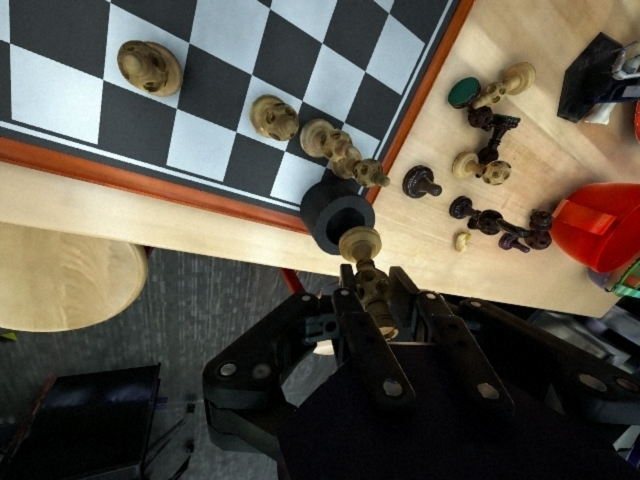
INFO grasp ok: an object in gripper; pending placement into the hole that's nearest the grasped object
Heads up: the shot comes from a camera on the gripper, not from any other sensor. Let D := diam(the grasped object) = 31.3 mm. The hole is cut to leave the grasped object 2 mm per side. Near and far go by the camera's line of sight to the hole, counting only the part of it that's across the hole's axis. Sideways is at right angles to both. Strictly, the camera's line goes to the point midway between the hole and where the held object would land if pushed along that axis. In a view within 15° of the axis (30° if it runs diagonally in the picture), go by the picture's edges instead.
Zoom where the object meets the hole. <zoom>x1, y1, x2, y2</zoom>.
<zoom>300, 150, 500, 350</zoom>
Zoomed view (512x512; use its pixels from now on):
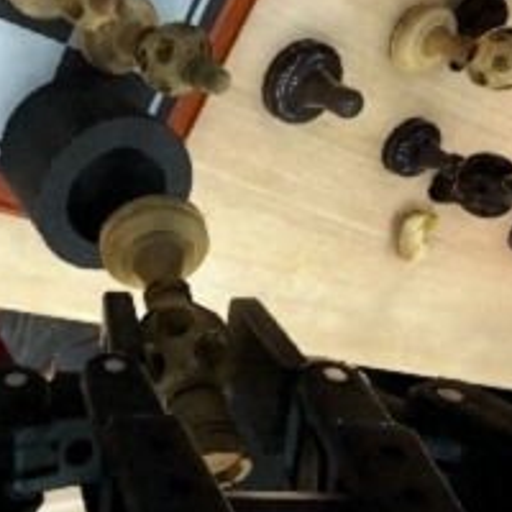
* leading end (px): (151, 233)
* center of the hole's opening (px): (117, 197)
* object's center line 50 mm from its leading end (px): (189, 373)
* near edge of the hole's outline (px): (85, 164)
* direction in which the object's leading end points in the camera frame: [-0.07, -0.66, 0.75]
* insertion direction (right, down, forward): [-0.33, -0.47, 0.82]
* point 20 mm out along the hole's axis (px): (145, 226)
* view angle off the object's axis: 43°
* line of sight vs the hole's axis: 37°
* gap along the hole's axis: 24.9 mm
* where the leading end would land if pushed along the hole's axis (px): (116, 196)
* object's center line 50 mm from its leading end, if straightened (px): (250, 336)
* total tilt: 19°
